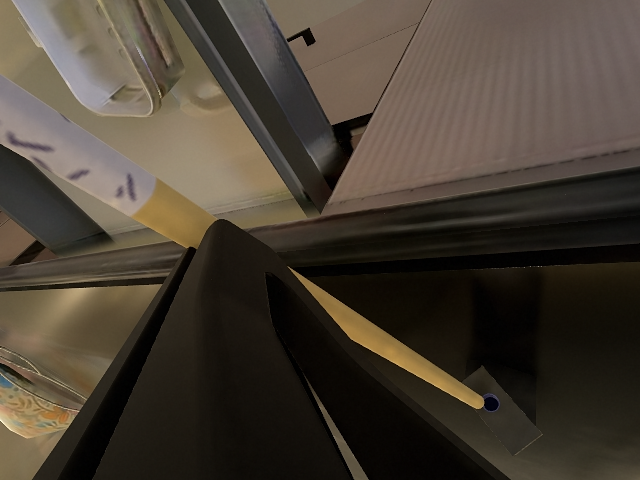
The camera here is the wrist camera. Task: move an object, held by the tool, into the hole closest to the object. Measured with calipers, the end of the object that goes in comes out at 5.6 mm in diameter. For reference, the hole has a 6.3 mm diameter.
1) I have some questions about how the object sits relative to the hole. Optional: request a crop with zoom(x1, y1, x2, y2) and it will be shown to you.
zoom(420, 350, 520, 450)
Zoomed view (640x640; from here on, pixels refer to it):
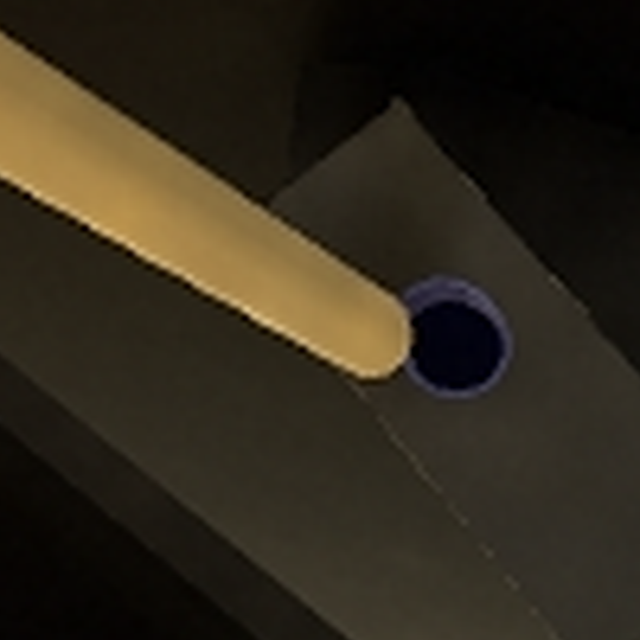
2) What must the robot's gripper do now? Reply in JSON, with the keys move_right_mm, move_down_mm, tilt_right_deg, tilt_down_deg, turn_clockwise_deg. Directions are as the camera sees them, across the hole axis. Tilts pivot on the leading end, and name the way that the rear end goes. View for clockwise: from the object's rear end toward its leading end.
{"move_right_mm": 4.3, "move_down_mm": 0.0, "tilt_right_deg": 16, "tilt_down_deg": 10, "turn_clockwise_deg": 0}
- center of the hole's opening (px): (449, 337)
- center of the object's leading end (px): (374, 335)
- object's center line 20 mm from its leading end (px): (244, 255)
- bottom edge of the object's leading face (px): (378, 381)
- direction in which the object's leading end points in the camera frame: [0.62, 0.48, 0.61]
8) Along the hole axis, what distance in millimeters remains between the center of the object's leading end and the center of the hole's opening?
Unclear from nearly end-on: roughly 0 to 18 mm. A side view would help.
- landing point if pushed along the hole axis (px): (377, 338)
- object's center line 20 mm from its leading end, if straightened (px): (357, 319)
